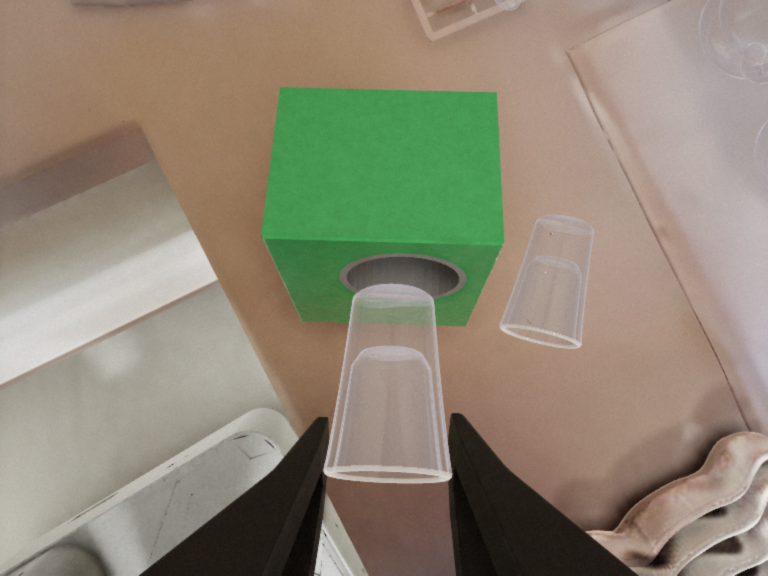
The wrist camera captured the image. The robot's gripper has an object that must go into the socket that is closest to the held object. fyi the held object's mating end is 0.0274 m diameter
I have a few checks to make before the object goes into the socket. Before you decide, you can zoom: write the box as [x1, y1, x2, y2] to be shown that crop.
[250, 250, 570, 570]
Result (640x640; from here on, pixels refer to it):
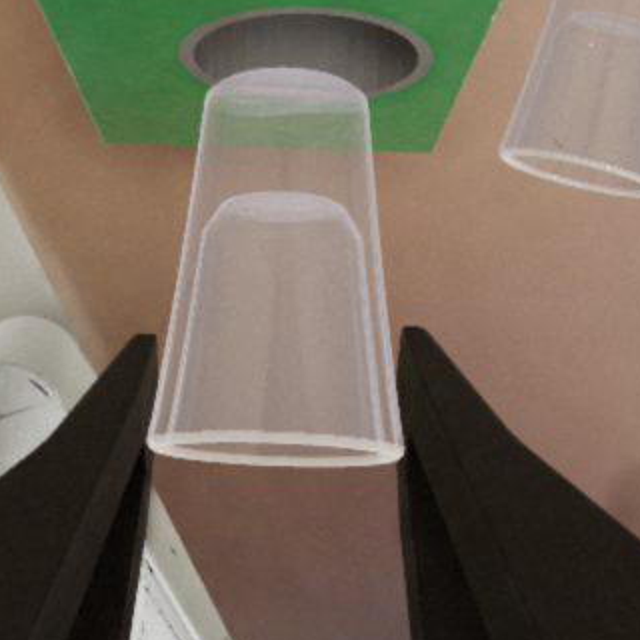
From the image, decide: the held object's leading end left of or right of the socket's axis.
left
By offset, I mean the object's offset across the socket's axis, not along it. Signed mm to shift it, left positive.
-2.6 mm
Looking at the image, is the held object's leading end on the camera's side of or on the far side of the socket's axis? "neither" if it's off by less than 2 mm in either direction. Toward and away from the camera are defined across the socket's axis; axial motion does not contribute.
far side
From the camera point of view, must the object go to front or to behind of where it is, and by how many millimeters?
To front, 11.5 mm
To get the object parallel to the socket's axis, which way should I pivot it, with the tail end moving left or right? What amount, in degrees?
0 deg
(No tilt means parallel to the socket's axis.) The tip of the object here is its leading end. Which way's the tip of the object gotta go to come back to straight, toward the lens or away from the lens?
Toward
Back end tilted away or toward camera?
toward
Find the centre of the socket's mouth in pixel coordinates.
(305, 60)
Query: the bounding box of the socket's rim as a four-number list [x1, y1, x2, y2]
[194, 13, 418, 98]
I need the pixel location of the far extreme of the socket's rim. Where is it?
(303, 98)
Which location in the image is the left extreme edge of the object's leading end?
(205, 96)
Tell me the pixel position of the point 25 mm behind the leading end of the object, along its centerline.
(281, 261)
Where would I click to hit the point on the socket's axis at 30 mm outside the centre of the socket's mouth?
(300, 271)
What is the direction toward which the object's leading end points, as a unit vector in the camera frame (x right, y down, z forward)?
[0.04, -0.91, 0.41]
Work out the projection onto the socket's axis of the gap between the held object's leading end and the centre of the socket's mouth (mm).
1.6 mm
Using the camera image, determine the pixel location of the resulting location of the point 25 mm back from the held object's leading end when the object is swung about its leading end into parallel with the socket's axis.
(281, 263)
